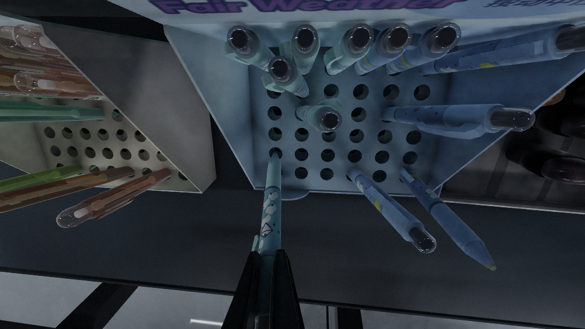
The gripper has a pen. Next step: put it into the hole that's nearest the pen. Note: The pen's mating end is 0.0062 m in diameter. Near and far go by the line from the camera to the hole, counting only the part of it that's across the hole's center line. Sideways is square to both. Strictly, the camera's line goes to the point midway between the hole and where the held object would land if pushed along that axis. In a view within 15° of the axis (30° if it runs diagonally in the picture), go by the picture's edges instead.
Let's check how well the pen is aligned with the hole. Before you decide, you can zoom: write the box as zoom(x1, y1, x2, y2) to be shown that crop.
zoom(230, 100, 330, 200)
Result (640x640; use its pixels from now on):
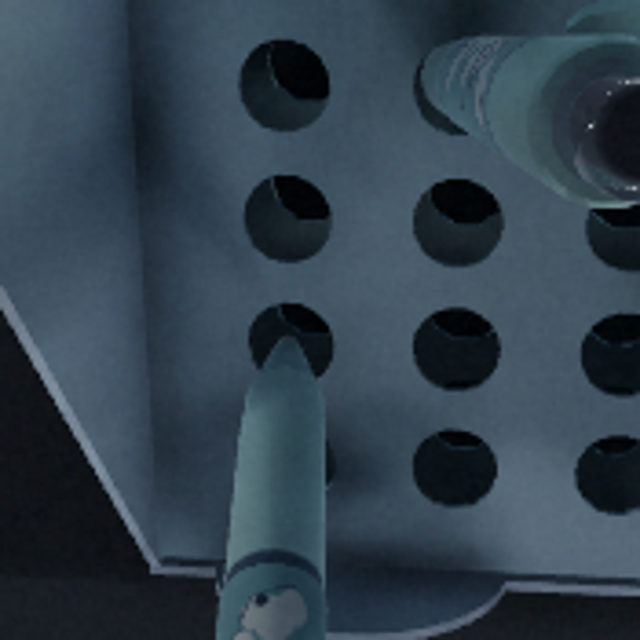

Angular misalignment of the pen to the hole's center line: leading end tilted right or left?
Left

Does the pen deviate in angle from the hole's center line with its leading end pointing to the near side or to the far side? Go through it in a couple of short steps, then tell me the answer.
Leading end at [288, 341]
50 mm back along its center line: [273, 588]
If it were straight, that would be at [197, 499]
The difference has a component of 49.2 px to the far side
At about 8.65 px/mm, that's 49.2 / 8.65 = 5.7 mm
Its rear end leans asin(5.7 / 50) = 7° that way, so its leading end points to the near side
=> Near side

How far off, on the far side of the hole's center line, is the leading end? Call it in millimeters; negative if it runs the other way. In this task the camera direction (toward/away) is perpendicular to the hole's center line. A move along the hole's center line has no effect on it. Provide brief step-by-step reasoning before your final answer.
Leading end at [288, 341], hole at [290, 344]
Gap along the axis ≈ 5.0 mm
Pushed straight in, it lands at [295, 329]
Its miss has a component of 15.0 px to the near side
Scale that way ≈ 7.01 px/mm
Offset = 15.0 / 7.01 = 2.1 mm
=> -2.1
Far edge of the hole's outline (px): [270, 379]
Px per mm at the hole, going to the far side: 7.0
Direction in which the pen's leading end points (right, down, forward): [-0.03, -0.55, 0.84]
